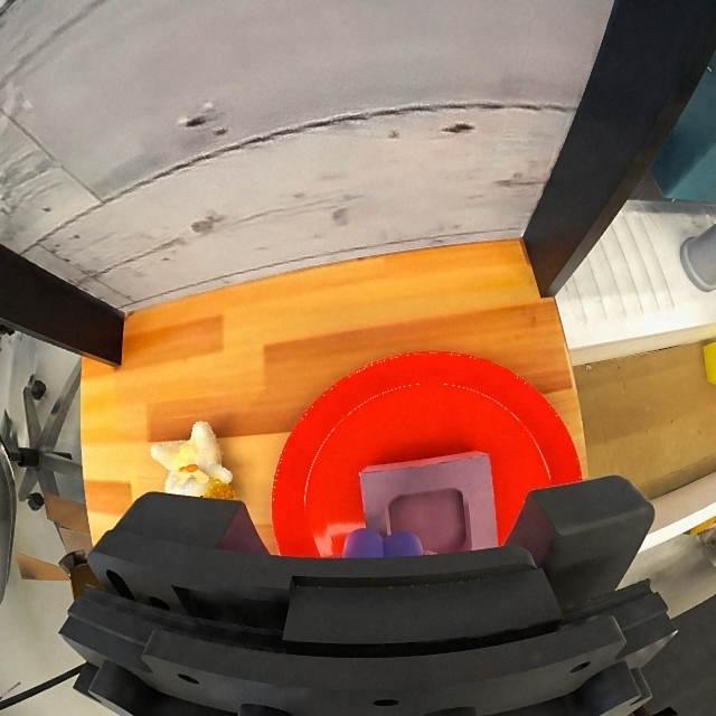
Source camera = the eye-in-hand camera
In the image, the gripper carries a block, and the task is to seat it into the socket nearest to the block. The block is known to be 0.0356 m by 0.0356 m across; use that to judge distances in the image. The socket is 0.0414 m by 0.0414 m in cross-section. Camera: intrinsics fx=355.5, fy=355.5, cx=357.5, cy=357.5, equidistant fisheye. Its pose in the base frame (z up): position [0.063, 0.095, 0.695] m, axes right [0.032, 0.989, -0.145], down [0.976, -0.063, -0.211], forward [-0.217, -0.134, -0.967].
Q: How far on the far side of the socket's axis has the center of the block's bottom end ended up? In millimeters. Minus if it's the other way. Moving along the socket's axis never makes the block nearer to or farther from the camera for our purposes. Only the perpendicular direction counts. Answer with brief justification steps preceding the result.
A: Leading end at [381, 562], socket at [429, 530]
Gap along the axis ≈ 9.6 mm
Pushed straight in, it lands at [382, 555]
Its miss has a component of 26.4 px away from the camera
Scale that way ≈ 1.84 px/mm
Offset = 26.4 / 1.84 = 14.3 mm
Answer: +14.3
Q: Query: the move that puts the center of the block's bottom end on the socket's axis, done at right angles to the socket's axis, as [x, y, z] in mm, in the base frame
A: [-12.8, 23.4, 0.0]
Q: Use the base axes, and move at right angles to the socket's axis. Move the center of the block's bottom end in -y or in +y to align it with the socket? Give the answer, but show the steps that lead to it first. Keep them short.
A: Move right ≈ 22.5 mm, along [0.06, 1.00, 0.00]
Move away from the camera ≈ -14.3 mm, along [1.00, -0.06, 0.00]
y: 22.5 × 1.0 + -14.3 × -0.06 = 23.4 mm
Answer: +y
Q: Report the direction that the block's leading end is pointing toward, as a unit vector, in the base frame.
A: [-0.11, -0.10, -0.99]
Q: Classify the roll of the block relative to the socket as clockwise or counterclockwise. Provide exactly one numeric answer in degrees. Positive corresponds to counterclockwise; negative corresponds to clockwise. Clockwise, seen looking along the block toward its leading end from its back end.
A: -13
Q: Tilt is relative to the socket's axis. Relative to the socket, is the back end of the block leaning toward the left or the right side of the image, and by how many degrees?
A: Toward the right side, 6 degrees
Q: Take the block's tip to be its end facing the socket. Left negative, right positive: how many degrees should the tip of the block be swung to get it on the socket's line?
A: 6°
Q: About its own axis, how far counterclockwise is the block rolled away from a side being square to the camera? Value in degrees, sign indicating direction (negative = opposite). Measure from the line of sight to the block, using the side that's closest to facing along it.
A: -8
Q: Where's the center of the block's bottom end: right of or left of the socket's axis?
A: left
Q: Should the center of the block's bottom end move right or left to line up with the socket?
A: right
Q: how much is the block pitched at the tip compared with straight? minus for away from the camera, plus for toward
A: +6°
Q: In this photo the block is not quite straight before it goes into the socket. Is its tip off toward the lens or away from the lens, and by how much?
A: Toward the lens, 6°
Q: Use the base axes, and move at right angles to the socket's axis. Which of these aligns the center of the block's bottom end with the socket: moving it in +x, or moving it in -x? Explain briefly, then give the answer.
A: Move right ≈ 22.5 mm, along [0.06, 1.00, 0.00]
Move away from the camera ≈ -14.3 mm, along [1.00, -0.06, 0.00]
x: 22.5 × 0.06 + -14.3 × 1.0 = -13.0 mm
Answer: -x
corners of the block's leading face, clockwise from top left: [346, 525], [422, 531], [413, 594], [341, 589]
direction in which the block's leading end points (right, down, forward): [0.05, 0.11, 0.99]
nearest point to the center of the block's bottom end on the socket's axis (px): [430, 536]
